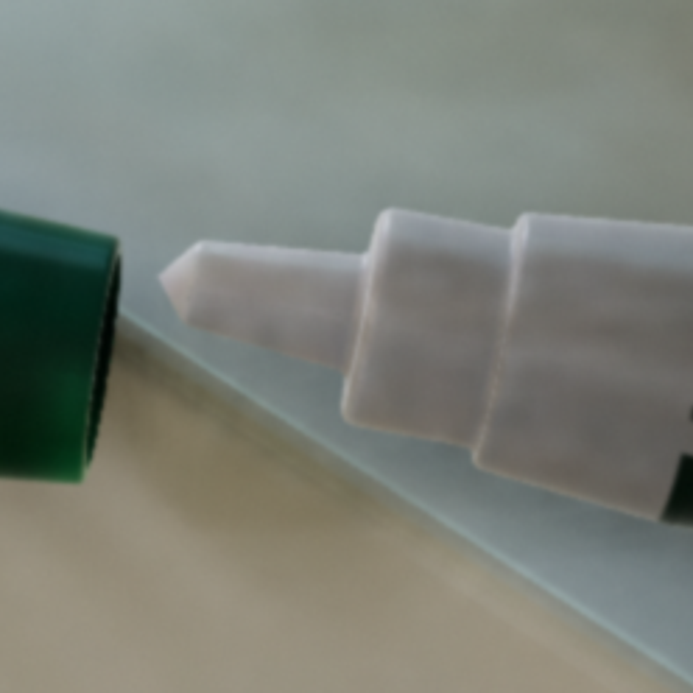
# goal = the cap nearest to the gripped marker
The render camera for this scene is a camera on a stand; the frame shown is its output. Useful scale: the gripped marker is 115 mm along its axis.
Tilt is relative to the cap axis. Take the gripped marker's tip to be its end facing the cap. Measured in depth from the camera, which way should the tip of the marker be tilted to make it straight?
Away from the camera

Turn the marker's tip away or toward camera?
away

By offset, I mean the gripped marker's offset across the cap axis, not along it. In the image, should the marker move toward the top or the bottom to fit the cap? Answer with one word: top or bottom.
bottom

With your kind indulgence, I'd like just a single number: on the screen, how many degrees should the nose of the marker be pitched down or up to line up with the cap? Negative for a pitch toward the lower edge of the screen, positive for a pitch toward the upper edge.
-2°

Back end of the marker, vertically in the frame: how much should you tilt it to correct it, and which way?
2°, up

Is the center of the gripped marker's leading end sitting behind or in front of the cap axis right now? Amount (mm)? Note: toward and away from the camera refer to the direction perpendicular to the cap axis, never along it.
Hard to tell from this view: probably between 14.0 mm in front and 3.0 mm in front. I'd look again from closer, or from another side.
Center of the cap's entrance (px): (103, 361)
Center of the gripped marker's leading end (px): (157, 276)
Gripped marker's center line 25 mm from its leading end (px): (580, 355)
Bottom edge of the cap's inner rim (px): (86, 469)
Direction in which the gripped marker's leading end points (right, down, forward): [-0.98, -0.19, 0.06]
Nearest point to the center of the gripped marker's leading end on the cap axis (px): (151, 368)
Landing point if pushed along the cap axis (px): (108, 268)
